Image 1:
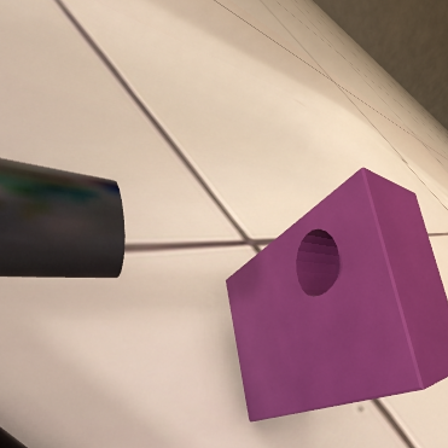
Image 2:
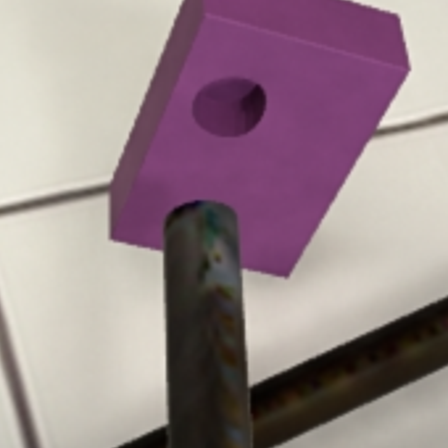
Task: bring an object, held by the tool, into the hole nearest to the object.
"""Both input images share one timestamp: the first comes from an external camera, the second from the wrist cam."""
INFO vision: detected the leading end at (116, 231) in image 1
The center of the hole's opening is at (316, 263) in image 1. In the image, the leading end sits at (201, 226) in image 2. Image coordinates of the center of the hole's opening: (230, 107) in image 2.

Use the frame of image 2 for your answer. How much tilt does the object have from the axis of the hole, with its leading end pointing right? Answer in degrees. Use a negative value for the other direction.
1

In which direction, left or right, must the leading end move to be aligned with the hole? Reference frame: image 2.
Right

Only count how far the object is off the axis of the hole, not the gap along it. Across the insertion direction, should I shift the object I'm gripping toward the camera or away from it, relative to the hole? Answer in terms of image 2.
I should shift it toward the camera.

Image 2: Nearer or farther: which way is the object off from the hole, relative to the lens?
Farther

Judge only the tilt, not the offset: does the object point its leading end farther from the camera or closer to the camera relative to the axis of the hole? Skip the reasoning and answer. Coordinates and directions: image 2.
Closer

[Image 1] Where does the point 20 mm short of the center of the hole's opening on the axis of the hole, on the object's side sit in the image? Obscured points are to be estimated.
(234, 256)

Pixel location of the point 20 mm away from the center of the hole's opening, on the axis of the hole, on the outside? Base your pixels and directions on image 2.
(235, 163)

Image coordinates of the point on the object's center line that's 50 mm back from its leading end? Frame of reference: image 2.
(209, 403)

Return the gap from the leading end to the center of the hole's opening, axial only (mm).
35 mm

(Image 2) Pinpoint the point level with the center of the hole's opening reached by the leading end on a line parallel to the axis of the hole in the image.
(195, 124)

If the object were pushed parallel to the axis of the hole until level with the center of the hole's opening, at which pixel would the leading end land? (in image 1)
(296, 253)
